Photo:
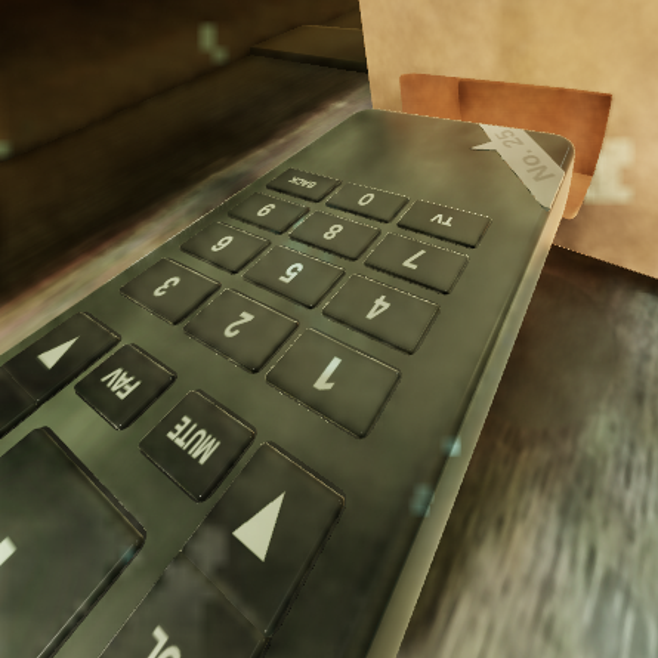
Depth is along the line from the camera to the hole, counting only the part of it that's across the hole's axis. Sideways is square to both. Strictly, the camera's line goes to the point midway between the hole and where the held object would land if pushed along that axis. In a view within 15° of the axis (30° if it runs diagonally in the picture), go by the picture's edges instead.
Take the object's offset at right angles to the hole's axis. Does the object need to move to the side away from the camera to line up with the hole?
No
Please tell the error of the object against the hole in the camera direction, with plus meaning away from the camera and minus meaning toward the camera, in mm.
+4.5 mm
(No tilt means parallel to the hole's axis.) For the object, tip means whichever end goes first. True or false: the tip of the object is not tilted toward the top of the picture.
False
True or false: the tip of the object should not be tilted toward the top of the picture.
True
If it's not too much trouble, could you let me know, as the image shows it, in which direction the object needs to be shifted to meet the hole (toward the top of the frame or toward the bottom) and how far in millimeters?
Toward the top of the frame, 2.6 mm
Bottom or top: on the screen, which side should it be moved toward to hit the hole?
top
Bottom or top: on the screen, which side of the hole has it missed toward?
bottom
